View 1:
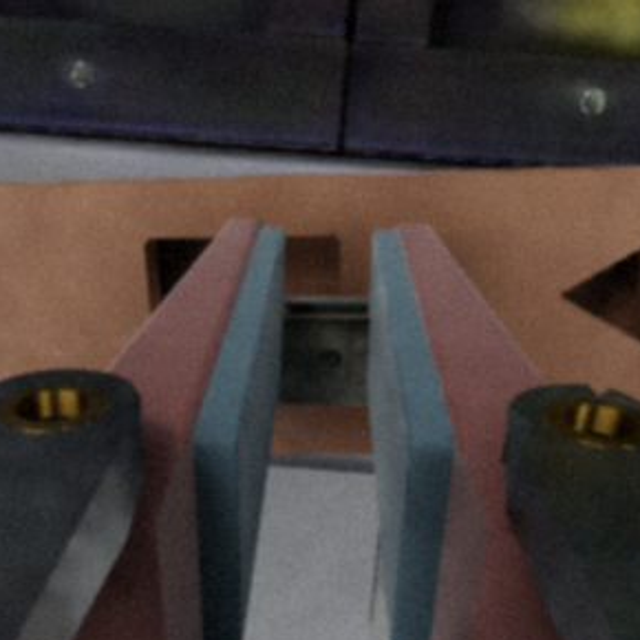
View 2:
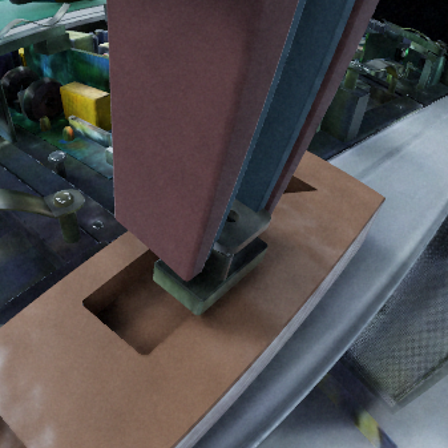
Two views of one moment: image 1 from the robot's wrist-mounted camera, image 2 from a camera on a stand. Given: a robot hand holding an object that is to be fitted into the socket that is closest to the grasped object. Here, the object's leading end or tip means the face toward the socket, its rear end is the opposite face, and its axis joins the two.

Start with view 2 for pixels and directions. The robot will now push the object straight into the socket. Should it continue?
Not yet. Tilt the object's rear end 3° left, pivoting on its leading end. Shift the object 10 mm left and 5 mm towards the camera. Then slide it straight in.
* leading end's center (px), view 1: (310, 338)
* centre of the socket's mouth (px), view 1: (244, 300)
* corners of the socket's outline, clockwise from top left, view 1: (143, 238), (339, 234), (341, 360), (154, 362)
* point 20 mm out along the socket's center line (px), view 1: (226, 326)
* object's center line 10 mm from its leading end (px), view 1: (309, 356)
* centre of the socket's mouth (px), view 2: (160, 286)
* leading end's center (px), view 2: (210, 267)
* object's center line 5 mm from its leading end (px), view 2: (214, 252)
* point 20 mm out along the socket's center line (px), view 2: (161, 215)
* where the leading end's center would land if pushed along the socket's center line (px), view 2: (209, 275)
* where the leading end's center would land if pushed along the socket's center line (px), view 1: (311, 335)
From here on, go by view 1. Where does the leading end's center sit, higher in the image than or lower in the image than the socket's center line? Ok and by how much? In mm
5 mm lower
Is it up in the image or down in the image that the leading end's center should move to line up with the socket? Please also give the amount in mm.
5 mm up
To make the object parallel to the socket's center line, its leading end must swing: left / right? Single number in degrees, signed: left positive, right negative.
-1
